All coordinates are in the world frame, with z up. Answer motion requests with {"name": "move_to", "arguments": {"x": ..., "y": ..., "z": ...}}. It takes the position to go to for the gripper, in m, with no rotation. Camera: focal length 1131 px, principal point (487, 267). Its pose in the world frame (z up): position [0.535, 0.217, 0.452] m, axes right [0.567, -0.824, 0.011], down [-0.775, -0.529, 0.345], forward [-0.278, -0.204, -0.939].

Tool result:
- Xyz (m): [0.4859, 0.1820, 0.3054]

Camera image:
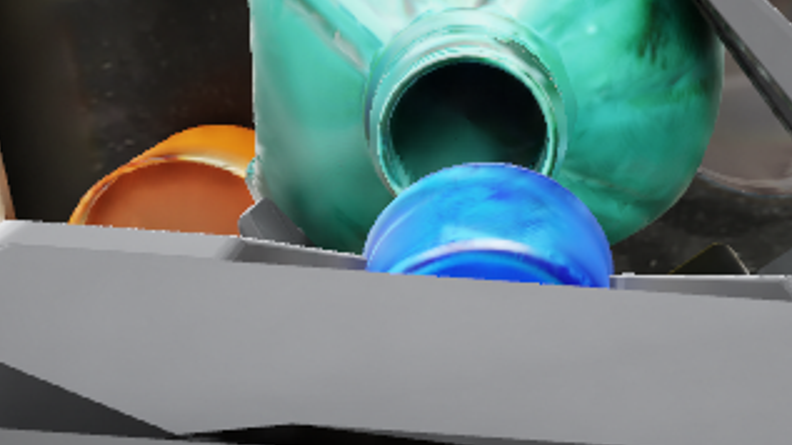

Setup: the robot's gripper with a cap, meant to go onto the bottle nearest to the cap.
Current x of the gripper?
0.4859
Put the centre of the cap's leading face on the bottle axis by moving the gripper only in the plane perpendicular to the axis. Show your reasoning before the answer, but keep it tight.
Now at [0.4859, 0.1820, 0.3054]
Move by [0.0104, 0.0105, 0.0000]
x: 0.4859 + 0.0104 = 0.4963
y: 0.1820 + 0.0105 = 0.1925
z: 0.3054 + 0.0000 = 0.3054
So: {"name": "move_to", "arguments": {"x": 0.4963, "y": 0.1925, "z": 0.3054}}
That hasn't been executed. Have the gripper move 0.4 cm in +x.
{"name": "move_to", "arguments": {"x": 0.4899, "y": 0.1820, "z": 0.3054}}
